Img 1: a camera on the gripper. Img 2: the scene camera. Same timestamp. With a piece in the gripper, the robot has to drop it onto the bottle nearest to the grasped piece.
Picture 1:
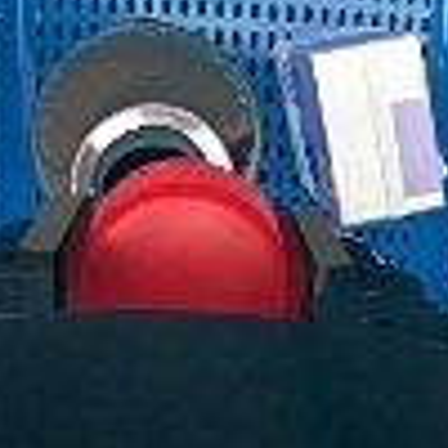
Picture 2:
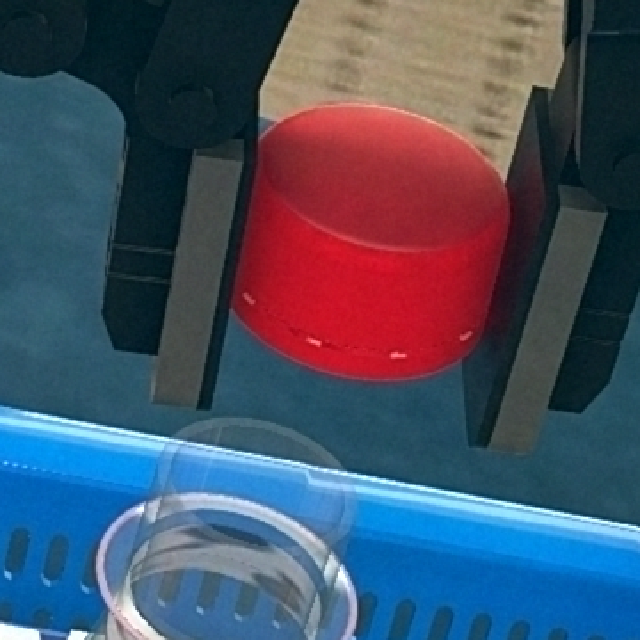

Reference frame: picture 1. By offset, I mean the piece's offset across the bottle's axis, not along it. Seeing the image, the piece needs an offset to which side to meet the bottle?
The left
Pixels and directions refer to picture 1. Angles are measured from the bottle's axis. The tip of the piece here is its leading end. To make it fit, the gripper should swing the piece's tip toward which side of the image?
Left
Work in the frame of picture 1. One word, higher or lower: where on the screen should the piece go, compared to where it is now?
higher
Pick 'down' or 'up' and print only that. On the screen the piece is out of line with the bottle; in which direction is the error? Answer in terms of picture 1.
down
